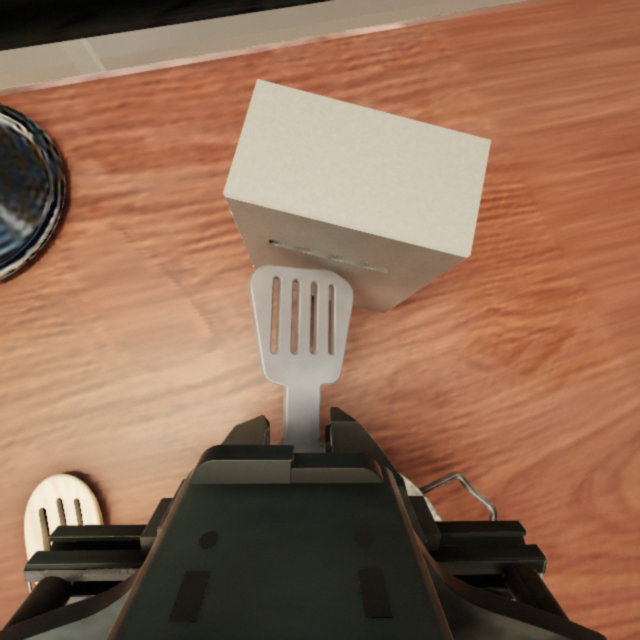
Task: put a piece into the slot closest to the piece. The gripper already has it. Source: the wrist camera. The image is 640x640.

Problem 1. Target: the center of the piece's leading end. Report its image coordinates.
[304, 266]
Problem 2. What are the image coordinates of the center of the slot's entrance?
[329, 256]
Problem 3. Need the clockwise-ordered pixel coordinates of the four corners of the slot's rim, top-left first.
[268, 239], [391, 270], [388, 273], [269, 244]
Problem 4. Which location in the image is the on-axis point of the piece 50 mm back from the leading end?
[301, 414]
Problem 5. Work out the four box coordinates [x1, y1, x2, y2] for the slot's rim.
[268, 239, 391, 273]
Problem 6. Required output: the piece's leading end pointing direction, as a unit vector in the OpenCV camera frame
[0.02, -0.99, 0.13]
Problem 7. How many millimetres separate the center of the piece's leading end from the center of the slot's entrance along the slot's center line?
2.8 mm
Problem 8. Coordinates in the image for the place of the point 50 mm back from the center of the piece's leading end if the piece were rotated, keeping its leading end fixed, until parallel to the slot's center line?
[268, 410]
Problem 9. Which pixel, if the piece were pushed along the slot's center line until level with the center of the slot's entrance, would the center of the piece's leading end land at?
[306, 259]
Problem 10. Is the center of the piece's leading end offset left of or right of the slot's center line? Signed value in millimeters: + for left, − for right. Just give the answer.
7.4
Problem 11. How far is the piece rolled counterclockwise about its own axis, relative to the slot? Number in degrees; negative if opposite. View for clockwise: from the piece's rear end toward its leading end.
-24
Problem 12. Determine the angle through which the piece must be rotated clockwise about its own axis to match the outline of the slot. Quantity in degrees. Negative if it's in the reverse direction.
-24
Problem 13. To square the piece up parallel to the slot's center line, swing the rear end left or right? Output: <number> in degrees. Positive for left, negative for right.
12
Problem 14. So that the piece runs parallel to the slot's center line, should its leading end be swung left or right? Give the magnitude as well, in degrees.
Right, 12°
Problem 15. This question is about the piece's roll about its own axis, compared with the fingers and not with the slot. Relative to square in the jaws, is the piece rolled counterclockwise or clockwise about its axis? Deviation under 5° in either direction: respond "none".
Clockwise
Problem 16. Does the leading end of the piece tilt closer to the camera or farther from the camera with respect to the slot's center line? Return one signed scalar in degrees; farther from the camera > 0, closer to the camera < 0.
-1
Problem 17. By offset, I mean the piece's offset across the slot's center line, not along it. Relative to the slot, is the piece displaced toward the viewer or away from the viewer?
Away from the viewer
